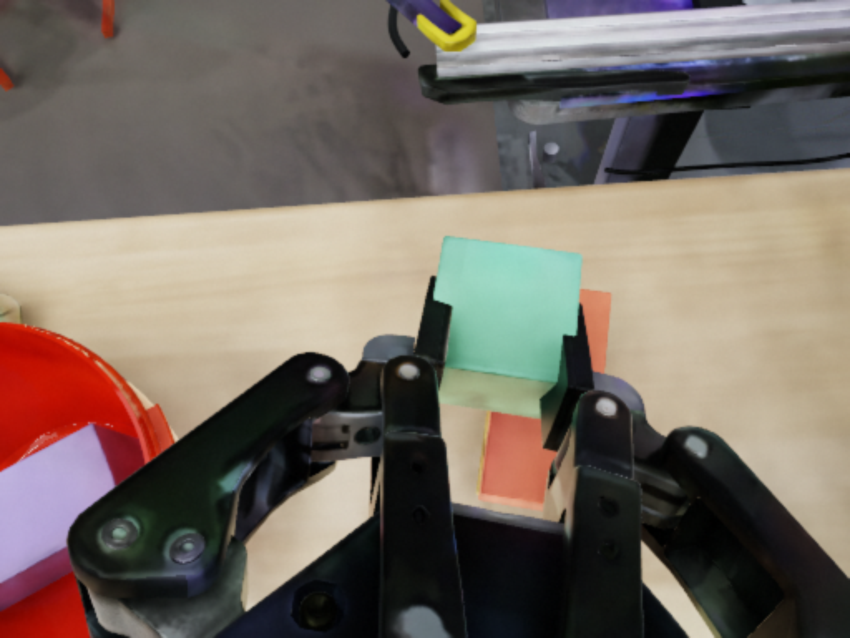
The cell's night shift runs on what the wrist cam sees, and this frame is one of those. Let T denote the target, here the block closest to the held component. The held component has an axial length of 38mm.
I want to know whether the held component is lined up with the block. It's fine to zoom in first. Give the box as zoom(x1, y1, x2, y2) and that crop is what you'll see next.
zoom(290, 220, 700, 630)
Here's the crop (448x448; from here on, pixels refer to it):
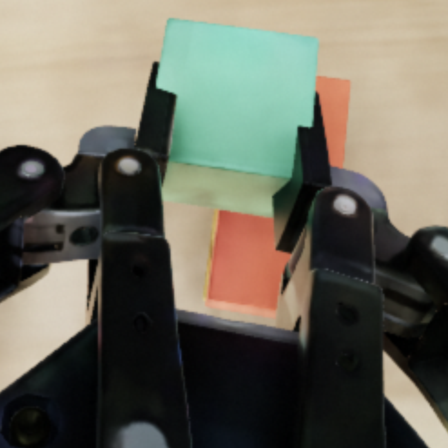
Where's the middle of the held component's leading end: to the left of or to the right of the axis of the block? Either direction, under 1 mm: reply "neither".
Left
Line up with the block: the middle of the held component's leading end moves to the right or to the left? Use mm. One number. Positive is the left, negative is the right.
-21.7
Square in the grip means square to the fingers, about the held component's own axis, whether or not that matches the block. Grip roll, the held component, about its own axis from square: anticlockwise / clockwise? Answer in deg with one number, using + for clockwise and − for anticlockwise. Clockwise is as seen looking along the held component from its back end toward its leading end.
-1
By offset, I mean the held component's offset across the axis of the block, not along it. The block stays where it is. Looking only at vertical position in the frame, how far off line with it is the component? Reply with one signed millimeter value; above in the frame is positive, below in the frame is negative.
+4.5 mm
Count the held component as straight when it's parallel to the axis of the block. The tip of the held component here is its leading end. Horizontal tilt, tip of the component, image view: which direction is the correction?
Right
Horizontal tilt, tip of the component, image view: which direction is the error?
Left
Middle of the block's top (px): (283, 184)
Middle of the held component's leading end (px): (216, 147)
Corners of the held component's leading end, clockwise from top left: (161, 80), (287, 98), (276, 219), (142, 198)
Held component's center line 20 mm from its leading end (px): (225, 123)
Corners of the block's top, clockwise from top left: (239, 64), (352, 79), (332, 320), (207, 298)
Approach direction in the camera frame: [0.05, 0.34, 0.94]
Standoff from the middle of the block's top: 26.7 mm
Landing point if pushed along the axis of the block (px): (213, 171)
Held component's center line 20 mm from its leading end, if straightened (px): (219, 124)
